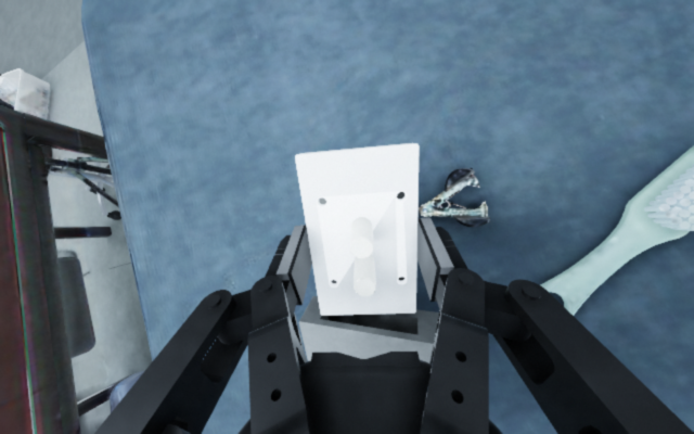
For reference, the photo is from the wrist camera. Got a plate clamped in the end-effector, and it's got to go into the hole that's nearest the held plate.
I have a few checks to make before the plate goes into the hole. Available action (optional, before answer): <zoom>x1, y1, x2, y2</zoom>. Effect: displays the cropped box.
<zoom>220, 134, 520, 434</zoom>
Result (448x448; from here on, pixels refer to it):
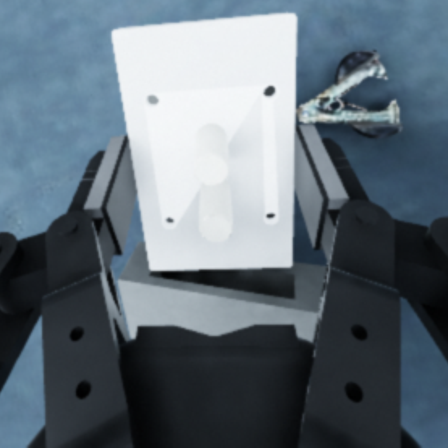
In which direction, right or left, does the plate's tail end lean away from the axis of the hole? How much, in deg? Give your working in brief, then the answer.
Leading end at (219, 260)
50 mm back along its center line: (211, 154)
If it were straight, that would be at (212, 158)
The difference has a component of 0.9 px left
At about 2.67 px/mm, that's 0.9 / 2.67 = 0.3 mm
Its tail end leans asin(0.3 / 50) = 0° that way
Answer: 0°
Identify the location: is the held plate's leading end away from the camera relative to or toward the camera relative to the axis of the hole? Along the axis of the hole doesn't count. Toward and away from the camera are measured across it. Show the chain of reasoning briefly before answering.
Leading end at (219, 260), hole at (220, 275)
Gap along the axis ≈ 4.3 mm
Pushed straight in, it lands at (220, 268)
Its miss has a component of 7.1 px away from the camera
Scale that way ≈ 1.89 px/mm
Offset = 7.1 / 1.89 = 3.8 mm
Answer: away
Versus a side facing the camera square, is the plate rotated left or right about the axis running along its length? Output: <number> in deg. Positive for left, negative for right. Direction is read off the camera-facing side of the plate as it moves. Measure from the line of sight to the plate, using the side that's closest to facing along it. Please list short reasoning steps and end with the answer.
Across its leading end, its midline runs from (151, 262) to (289, 258)
Square to the camera, that would run from (151, 264) to (289, 257)
So it's rolled about 2° left
Answer: 2
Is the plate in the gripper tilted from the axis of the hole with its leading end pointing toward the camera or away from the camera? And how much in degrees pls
toward, 4°
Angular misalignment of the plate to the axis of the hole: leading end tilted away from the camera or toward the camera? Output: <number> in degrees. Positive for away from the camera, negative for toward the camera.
-4
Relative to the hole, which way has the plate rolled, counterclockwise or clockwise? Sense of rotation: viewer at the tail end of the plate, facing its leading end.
counterclockwise
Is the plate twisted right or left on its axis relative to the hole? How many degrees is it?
right, 12°
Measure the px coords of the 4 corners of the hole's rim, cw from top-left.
(158, 255), (295, 274), (296, 299), (148, 276)
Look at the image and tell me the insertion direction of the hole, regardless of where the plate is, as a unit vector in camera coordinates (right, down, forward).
[0.09, 0.92, 0.39]
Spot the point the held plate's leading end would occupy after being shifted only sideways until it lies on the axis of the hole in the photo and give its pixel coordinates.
(219, 267)
